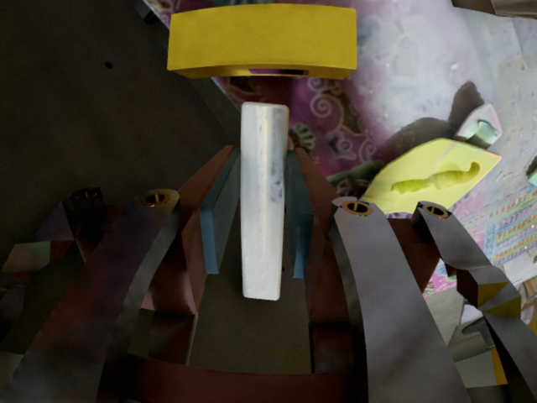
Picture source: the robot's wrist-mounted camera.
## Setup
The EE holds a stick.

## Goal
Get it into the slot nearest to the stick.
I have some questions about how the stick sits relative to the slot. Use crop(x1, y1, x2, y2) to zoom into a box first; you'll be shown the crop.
crop(160, 20, 410, 270)
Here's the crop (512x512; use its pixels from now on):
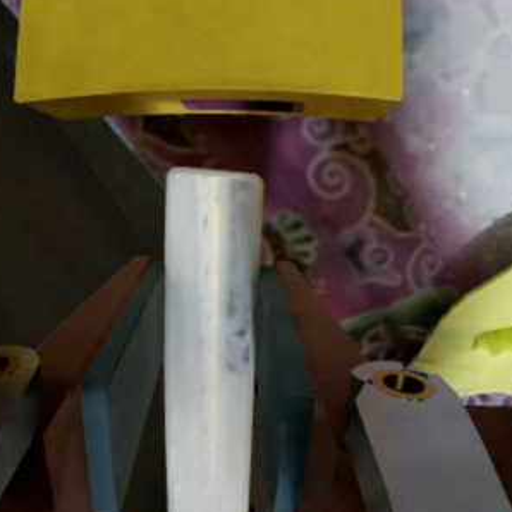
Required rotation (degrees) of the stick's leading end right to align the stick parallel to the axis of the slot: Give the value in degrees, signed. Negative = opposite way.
0
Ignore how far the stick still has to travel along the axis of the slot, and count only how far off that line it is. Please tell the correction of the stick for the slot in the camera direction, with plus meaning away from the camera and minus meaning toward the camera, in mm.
+4.7 mm
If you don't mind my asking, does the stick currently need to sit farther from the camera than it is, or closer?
farther
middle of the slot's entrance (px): [243, 105]
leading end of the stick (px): [214, 168]
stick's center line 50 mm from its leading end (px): [206, 397]
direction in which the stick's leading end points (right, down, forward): [0.04, -0.95, -0.30]
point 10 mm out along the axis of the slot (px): [242, 149]
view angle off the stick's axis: 85°
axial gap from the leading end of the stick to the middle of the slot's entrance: 14.7 mm
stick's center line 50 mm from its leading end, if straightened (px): [208, 397]
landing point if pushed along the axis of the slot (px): [216, 100]
